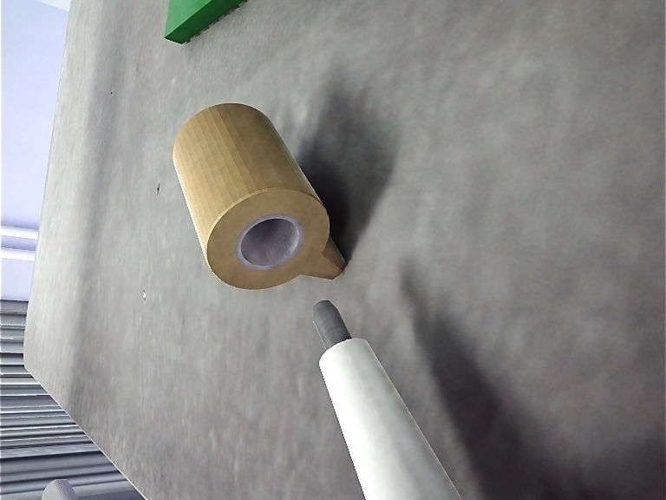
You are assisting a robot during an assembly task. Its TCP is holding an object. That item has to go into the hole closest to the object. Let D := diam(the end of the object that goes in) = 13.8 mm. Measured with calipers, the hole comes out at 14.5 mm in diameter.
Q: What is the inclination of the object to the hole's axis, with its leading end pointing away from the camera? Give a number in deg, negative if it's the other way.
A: -6

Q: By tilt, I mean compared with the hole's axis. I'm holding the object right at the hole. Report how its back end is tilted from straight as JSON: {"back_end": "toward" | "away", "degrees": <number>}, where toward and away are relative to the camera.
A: {"back_end": "away", "degrees": 6}

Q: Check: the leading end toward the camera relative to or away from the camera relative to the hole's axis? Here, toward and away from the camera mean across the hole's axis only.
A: away

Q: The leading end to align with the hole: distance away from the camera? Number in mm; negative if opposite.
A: -4.7

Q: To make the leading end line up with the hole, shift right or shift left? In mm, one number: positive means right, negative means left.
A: -4.0

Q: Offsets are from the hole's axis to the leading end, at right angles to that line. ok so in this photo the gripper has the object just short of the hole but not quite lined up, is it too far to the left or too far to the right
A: too far to the right
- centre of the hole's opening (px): [270, 242]
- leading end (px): [321, 305]
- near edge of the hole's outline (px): [260, 222]
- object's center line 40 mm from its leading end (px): [402, 478]
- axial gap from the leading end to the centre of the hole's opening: 20.2 mm
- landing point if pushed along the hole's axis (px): [291, 247]
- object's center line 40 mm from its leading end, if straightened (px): [404, 469]
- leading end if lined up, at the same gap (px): [298, 301]
